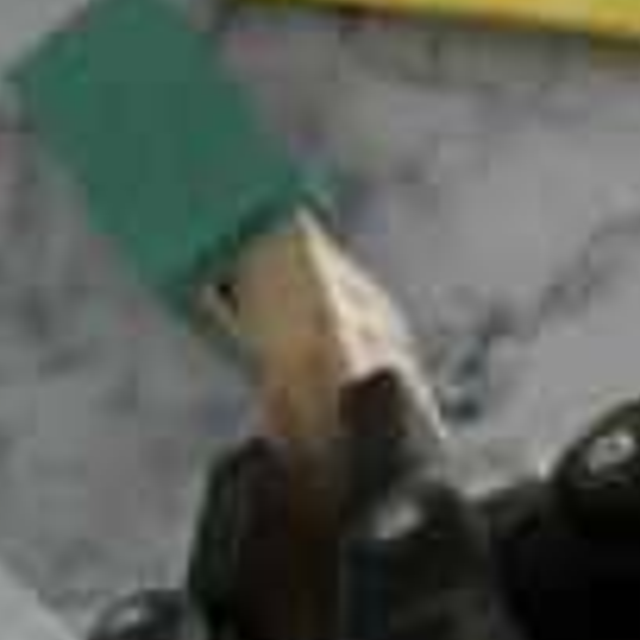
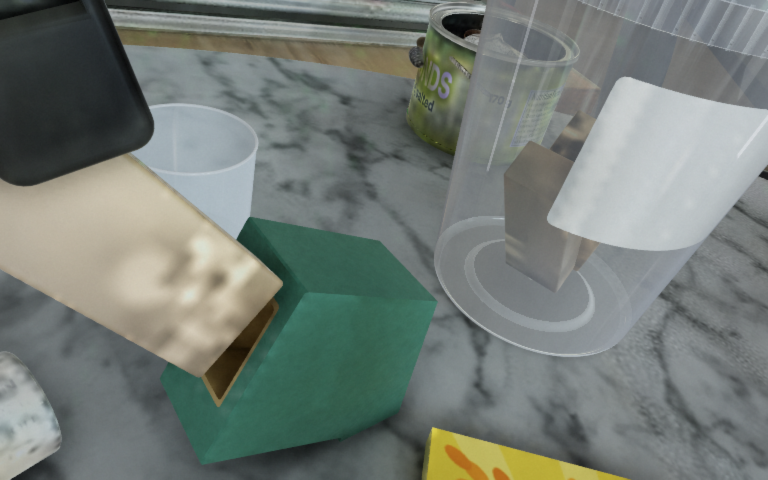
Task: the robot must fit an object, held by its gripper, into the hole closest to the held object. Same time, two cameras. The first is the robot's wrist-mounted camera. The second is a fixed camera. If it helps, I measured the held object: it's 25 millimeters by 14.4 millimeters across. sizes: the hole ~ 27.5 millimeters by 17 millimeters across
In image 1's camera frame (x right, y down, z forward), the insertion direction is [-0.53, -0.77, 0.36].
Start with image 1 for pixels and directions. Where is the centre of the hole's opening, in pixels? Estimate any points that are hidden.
(274, 292)
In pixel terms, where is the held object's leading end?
(312, 283)
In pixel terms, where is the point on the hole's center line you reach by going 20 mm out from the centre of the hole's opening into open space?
(343, 386)
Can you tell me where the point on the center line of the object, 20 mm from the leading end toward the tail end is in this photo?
(341, 374)
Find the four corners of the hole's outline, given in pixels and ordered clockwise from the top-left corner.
(201, 293), (291, 221), (340, 291), (259, 353)
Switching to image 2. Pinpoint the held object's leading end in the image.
(230, 314)
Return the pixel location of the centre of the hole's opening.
(230, 330)
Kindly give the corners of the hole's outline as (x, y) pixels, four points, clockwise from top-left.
(240, 260), (275, 309), (219, 401), (190, 349)
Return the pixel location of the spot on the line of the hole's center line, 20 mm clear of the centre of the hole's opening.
(147, 330)
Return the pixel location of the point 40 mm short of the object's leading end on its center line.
(65, 201)
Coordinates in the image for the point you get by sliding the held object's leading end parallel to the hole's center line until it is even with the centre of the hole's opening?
(259, 315)
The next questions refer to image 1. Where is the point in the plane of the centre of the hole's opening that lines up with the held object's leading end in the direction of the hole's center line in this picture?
(284, 246)
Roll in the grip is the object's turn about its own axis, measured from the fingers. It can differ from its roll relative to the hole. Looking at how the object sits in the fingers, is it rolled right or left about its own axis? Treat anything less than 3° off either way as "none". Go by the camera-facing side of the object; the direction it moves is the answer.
Left
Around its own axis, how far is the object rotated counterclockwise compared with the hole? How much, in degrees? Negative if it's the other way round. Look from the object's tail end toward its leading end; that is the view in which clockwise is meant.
11
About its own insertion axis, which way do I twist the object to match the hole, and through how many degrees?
Clockwise, through 11 degrees.
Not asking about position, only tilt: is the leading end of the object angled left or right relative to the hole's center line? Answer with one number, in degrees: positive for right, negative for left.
13
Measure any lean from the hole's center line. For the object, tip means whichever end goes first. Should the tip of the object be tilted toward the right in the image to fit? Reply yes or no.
no
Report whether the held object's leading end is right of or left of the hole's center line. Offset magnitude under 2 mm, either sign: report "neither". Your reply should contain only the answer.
Right
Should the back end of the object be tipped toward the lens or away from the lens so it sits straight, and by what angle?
Away from the lens, 24°
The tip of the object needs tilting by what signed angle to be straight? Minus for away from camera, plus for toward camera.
+24°
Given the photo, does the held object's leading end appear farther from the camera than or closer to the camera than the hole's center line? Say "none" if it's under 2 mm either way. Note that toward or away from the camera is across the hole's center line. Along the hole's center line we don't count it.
Closer
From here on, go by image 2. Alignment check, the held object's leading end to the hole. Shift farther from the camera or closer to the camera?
Farther
